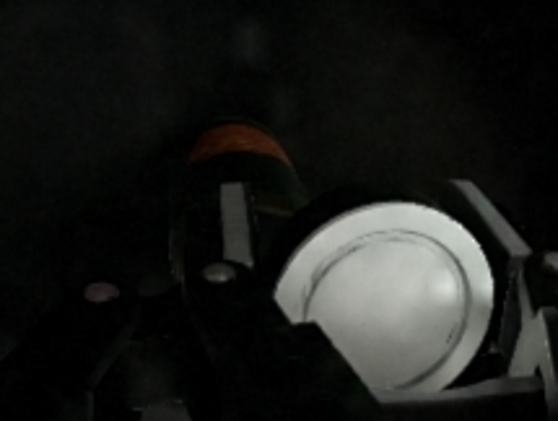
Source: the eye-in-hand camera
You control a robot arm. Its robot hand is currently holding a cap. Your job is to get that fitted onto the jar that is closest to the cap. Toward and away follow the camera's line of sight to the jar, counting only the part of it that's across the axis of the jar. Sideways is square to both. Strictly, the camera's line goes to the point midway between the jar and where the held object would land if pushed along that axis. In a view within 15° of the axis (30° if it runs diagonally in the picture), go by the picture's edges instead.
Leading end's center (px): [365, 284]
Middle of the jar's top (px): [256, 277]
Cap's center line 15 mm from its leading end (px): [385, 317]
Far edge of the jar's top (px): [281, 339]
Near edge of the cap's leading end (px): [330, 190]
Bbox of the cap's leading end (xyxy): [260, 181, 464, 378]
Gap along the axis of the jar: 35.8 mm
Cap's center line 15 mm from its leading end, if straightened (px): [385, 321]
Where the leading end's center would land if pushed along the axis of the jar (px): [328, 218]
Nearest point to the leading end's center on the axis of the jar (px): [275, 355]

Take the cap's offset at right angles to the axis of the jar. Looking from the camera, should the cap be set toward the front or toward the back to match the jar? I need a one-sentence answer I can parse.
It should be set toward the back.

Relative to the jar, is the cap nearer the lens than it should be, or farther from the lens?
Nearer

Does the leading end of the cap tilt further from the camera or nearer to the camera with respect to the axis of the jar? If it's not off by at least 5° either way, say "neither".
neither

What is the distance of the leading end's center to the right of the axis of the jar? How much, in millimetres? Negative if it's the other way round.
+20.5

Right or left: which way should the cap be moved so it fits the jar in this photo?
left
